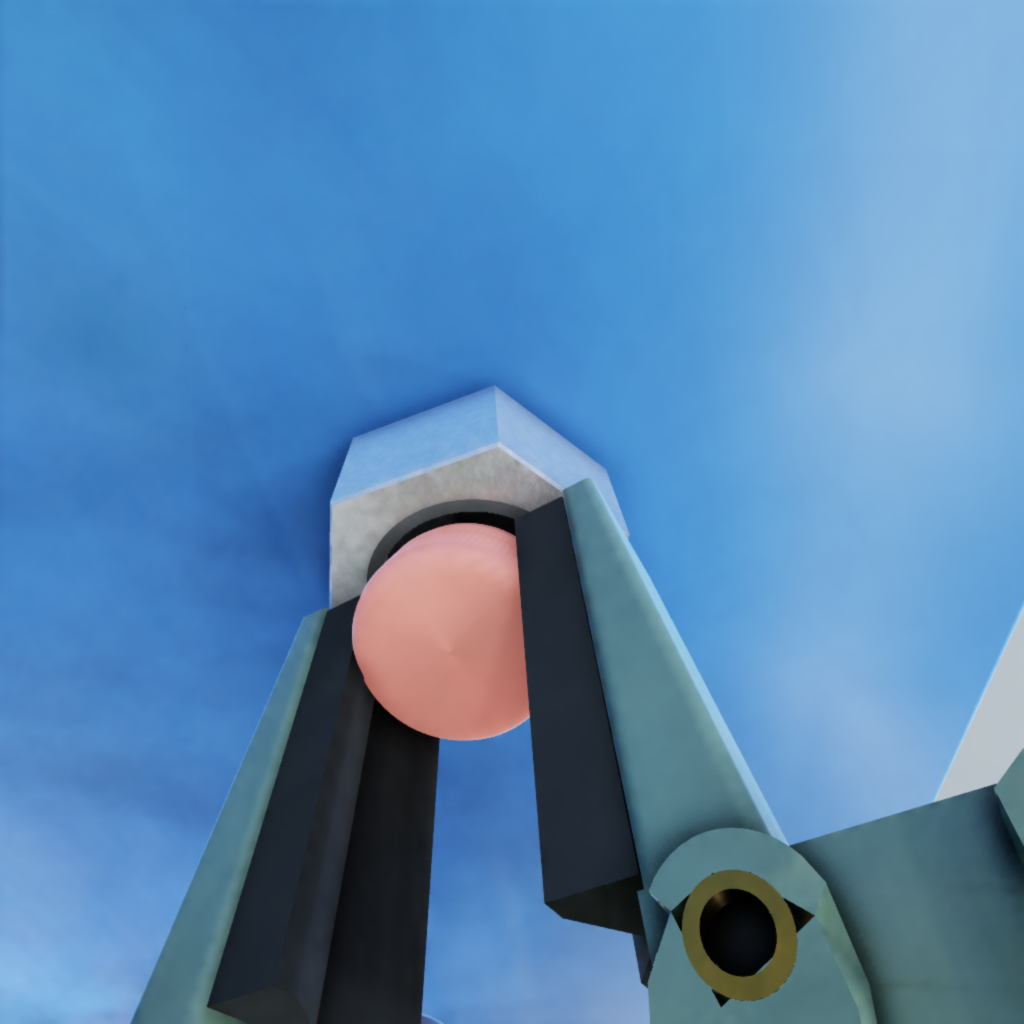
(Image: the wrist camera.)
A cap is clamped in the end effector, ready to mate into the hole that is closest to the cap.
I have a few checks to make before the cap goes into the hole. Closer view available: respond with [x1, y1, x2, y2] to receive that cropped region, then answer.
[300, 400, 710, 810]
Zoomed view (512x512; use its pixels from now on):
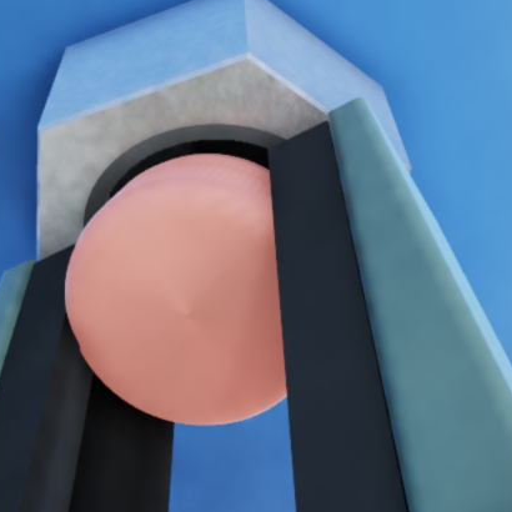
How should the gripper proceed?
Tilt the cap's rear end 11.2° right and 19.9° away from the camera, pivoting on its leading end. Shift the cap 2.1 mm away from the camera. Then push it straight in.
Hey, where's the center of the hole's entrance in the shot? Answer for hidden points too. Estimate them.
[216, 233]
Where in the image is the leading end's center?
[216, 259]
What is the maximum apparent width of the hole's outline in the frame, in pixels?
229 px
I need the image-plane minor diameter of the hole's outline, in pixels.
173 px
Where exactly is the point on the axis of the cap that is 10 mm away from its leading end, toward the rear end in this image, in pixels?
[198, 295]
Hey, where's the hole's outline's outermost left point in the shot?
[101, 234]
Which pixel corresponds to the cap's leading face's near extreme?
[224, 151]
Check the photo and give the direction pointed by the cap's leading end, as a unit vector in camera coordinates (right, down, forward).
[0.13, -0.24, 0.96]
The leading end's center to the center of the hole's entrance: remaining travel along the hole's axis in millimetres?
7.2 mm
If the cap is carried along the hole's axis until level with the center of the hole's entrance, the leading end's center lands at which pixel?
[216, 221]
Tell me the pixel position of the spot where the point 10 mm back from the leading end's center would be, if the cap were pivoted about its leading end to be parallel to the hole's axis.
[215, 321]
